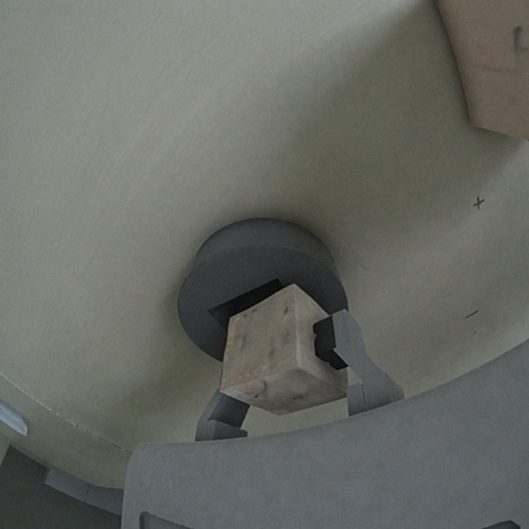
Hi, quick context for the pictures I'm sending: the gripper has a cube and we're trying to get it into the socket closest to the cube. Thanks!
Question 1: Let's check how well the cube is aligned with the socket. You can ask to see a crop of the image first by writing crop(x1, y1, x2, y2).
crop(130, 190, 430, 490)
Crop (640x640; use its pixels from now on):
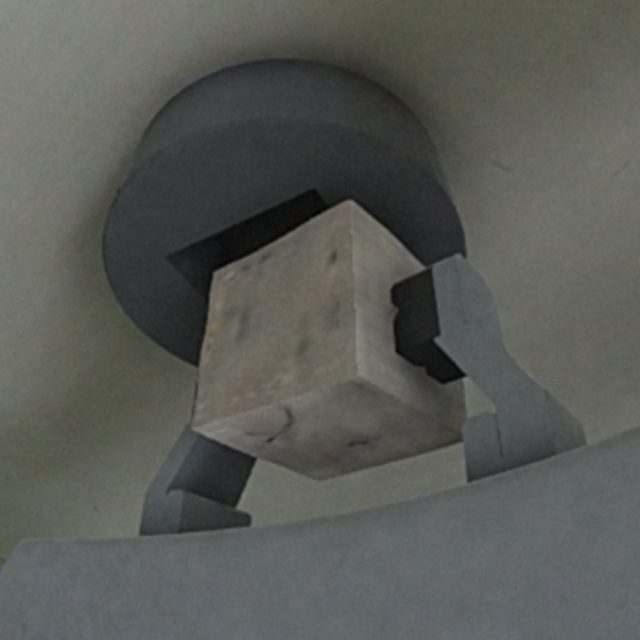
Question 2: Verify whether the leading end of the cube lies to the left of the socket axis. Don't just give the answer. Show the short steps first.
Leading end at [333, 280], socket at [282, 281]
Gap along the axis ≈ 8.1 mm
Pushed straight in, it lands at [332, 257]
Its miss has a component of 49.5 px right
Scale that way ≈ 4.01 px/mm
Offset = 49.5 / 4.01 = 12.3 mm
So: no
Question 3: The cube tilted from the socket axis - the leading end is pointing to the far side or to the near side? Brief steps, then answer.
Leading end at [333, 280]
30 mm back along its center line: [334, 395]
If it were straight, that would be at [337, 384]
The difference has a component of 12.0 px to the far side
At about 2.77 px/mm, that's 12.0 / 2.77 = 4.3 mm
Its rear end leans asin(4.3 / 30) = 8° that way, so its leading end points to the near side
So: near side
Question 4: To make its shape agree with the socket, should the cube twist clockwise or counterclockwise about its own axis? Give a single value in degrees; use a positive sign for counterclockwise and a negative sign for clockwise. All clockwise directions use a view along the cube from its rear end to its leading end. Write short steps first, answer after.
Across its leading end, its midline runs from [270, 309] to [404, 245]
Matched to the socket, that would run from [262, 303] to [411, 253]
So it's rolled about 10° counterclockwise
So: -10
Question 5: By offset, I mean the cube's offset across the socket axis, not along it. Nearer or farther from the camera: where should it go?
farther
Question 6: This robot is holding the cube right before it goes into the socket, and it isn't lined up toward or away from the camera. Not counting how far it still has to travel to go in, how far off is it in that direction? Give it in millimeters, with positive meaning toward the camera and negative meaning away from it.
+8.5 mm
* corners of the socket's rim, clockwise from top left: [164, 256], [315, 187], [395, 302], [257, 353]
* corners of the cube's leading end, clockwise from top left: [213, 271], [350, 195], [448, 285], [320, 341]
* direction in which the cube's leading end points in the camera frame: [0.04, -0.66, 0.75]
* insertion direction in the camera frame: [0.03, -0.54, 0.84]
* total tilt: 8°
